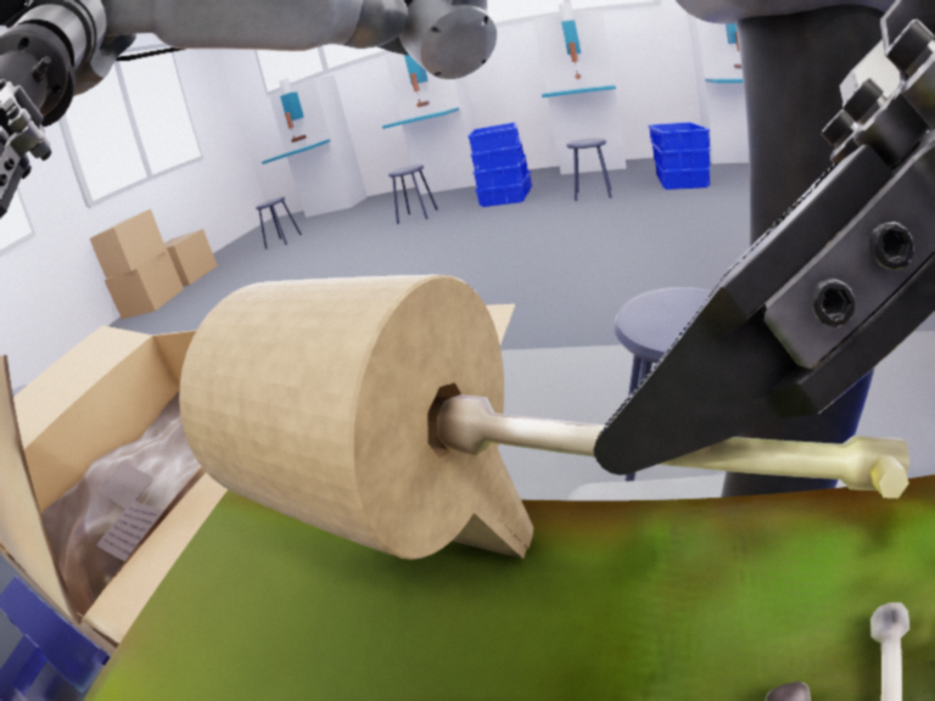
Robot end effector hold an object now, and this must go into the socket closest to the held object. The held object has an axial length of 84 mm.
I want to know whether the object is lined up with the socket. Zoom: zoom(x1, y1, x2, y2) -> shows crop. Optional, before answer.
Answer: zoom(350, 290, 620, 560)
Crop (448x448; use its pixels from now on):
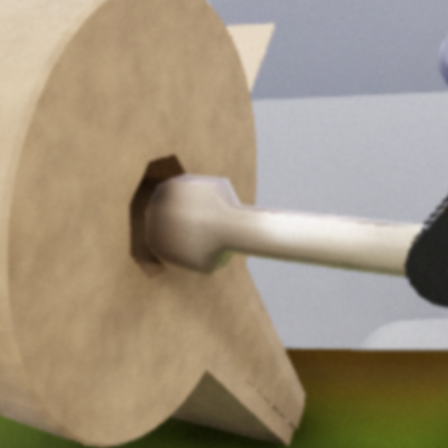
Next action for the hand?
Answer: It's lined up and straight, so slide it straight in.
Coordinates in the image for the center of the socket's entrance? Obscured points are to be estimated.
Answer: (162, 216)
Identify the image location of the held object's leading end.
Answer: (165, 218)
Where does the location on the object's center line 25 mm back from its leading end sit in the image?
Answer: (371, 246)
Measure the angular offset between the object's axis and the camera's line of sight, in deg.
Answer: 60°
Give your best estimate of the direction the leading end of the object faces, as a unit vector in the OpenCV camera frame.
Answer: [-0.87, -0.05, 0.48]
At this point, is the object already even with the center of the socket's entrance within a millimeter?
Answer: yes
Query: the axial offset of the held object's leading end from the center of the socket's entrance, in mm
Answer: 0 mm
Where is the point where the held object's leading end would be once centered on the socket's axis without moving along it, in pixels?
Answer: (164, 216)
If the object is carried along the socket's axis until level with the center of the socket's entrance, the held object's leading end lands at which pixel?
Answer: (162, 218)
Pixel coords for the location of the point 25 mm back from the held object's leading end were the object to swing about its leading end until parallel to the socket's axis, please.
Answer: (373, 247)
